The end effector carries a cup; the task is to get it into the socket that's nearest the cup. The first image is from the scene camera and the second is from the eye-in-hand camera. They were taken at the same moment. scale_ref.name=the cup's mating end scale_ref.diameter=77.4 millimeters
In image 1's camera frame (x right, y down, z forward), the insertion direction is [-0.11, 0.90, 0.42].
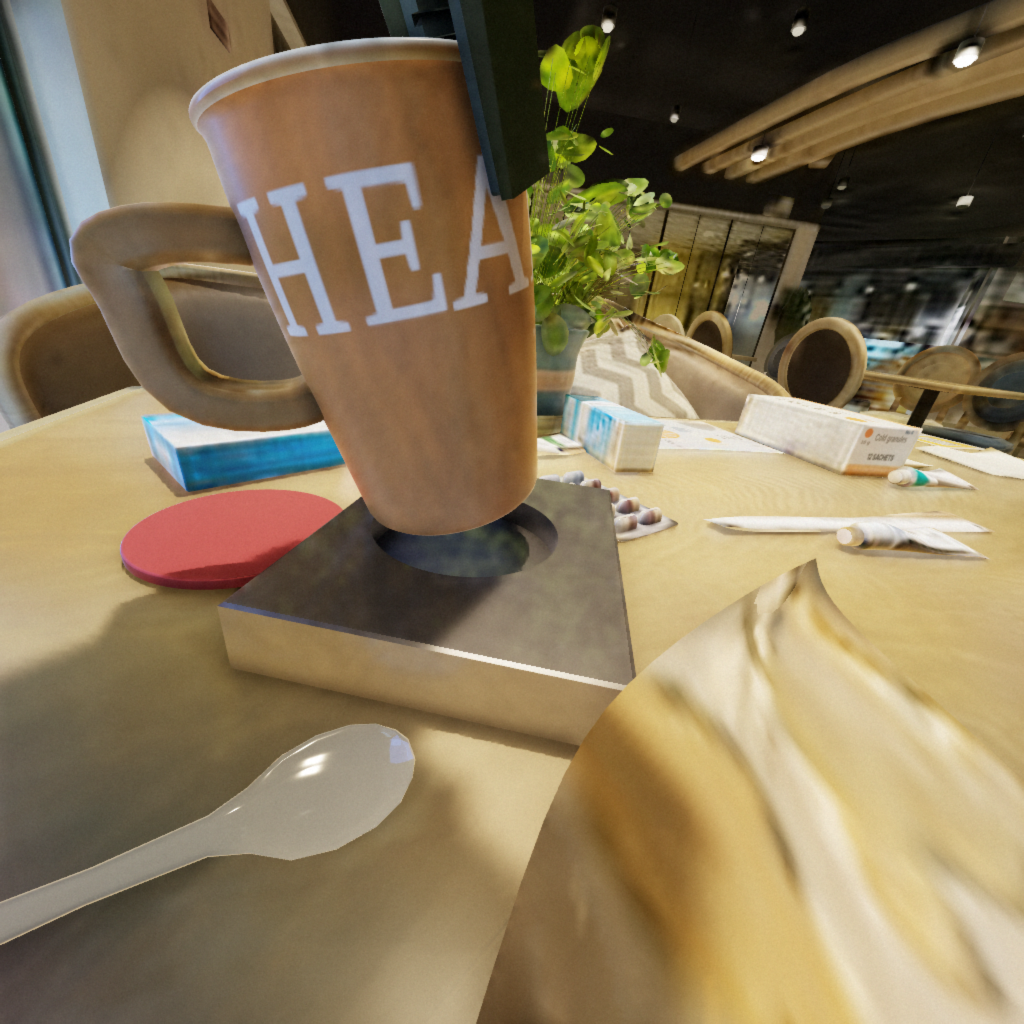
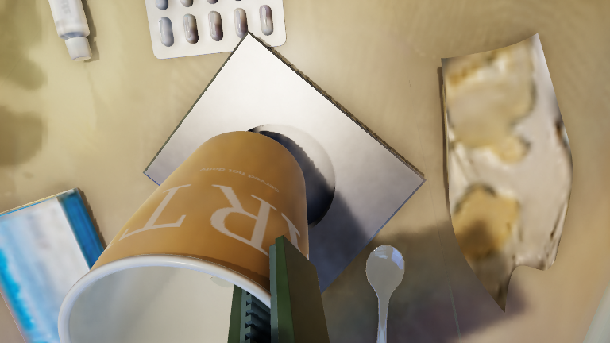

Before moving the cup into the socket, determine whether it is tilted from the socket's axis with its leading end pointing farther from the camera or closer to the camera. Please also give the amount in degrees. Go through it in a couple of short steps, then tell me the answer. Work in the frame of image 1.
If it were straight, the cup would be seen about 68° from end-on
It's seen about 61° from end-on
Its back end leans 68 - 61 = 7° closer to the camera, so its leading end points farther from the camera
=> Farther, 7°

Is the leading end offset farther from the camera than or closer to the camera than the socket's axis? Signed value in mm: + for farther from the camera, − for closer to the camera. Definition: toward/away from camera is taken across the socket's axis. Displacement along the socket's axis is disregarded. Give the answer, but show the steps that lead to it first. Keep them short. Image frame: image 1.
Image 1: leading end at x=454, y=487, socket at x=467, y=525
Image 2: leading end at x=246, y=184, socket at x=276, y=182
Let g be the gap along the axis, d the offset away from image 1's camera, and s the offset to the right in image 1
s ≈ -6.7 mm
In image 1 it looks 16.5 mm out along the axis: 0.89 g + 0.45 d + 0.01 s = 16.5
In image 2 it looks -15.6 mm across the axis (right is positive): -0.99 d - 0.12 s = -15.6
Solving: g = 10.2 mm, d = 16.6 mm
=> 16.6

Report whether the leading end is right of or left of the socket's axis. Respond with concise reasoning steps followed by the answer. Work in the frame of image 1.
Leading end at x=454, y=487, socket at x=467, y=525
Gap along the axis ≈ 10.2 mm
Pushed straight in, it lands at x=453, y=507
Its miss has a component of 15.2 px left
Scale that way ≈ 2.27 px/mm
Offset = 15.2 / 2.27 = 6.7 mm
=> Left

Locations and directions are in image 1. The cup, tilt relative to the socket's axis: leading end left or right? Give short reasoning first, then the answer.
Leading end at x=454, y=487
50 mm back along its center line: x=428, y=376
If it were straight, that would be at x=461, y=372
The difference has a component of 32.3 px left
At about 2.58 px/mm, that's 32.3 / 2.58 = 12.5 mm
Its back end leans asin(12.5 / 50) = 14° that way, so its leading end points right
=> Right
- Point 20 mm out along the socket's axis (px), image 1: x=470, y=481
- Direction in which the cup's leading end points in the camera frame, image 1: [0.13, 0.83, 0.55]
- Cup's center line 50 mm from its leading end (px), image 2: x=229, y=230
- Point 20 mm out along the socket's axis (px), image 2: x=271, y=189
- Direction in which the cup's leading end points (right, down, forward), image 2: [0.05, -0.46, 0.89]
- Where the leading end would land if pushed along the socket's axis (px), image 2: x=249, y=180
